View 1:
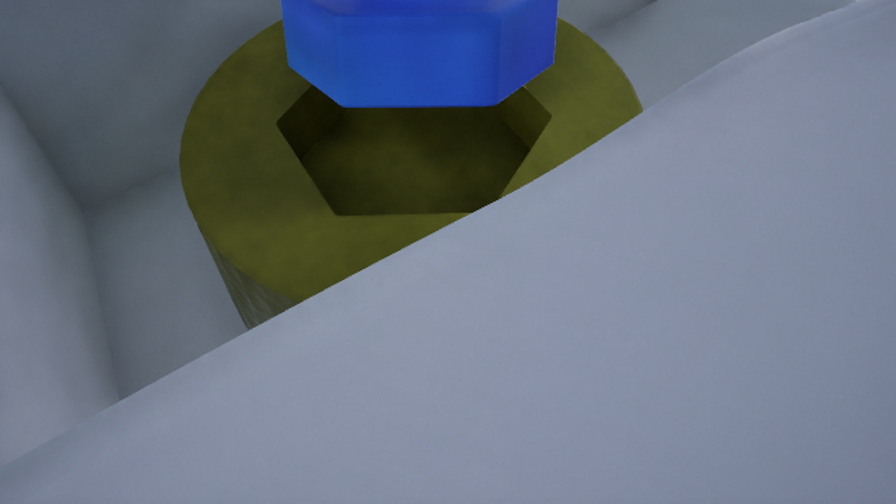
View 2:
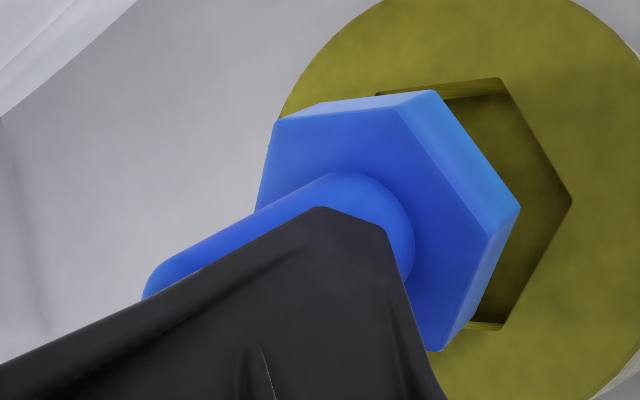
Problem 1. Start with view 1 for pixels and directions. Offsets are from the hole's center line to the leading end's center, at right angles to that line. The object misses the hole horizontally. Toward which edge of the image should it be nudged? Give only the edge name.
left

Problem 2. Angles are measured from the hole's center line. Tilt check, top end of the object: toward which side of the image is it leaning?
Right

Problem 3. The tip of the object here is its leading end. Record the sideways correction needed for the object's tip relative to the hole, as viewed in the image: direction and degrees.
Right, 2°

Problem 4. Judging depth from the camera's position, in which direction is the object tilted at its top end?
Away from the camera's position

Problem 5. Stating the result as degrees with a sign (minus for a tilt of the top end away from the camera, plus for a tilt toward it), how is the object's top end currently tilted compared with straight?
-22°

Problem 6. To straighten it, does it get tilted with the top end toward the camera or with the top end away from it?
Top toward

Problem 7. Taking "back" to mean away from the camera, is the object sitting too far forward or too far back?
too far back
